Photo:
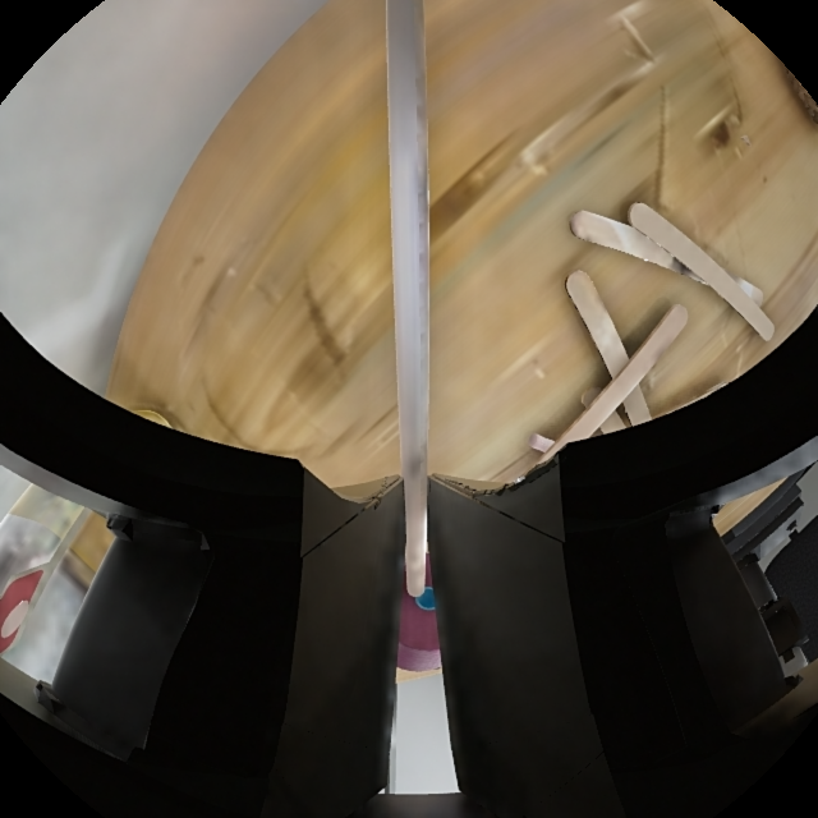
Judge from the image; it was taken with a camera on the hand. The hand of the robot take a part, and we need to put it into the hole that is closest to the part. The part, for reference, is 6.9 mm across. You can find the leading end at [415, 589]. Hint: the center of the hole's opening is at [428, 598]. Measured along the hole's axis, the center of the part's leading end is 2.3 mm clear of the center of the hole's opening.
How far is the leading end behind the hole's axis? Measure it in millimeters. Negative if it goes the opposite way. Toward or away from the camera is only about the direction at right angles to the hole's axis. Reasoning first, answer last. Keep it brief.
Leading end at [415, 589], hole at [428, 598]
Gap along the axis ≈ 2.3 mm
Pushed straight in, it lands at [415, 592]
Its miss has a component of 1.8 px away from the viewer
Scale that way ≈ 2.09 px/mm
Offset = 1.8 / 2.09 = 0.9 mm
Answer: 0.9

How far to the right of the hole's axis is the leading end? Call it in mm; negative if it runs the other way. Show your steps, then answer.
Leading end at [415, 589], hole at [428, 598]
Gap along the axis ≈ 2.3 mm
Pushed straight in, it lands at [415, 592]
Its miss has a component of 14.6 px to the left
Scale that way ≈ 2.45 px/mm
Offset = 14.6 / 2.45 = 6.0 mm
Answer: -6.0

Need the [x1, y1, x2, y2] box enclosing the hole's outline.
[417, 589, 439, 607]

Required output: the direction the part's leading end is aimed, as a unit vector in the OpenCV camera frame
[0.02, 0.84, 0.54]

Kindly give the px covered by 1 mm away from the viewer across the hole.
2.1

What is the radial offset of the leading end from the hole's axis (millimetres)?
6.0
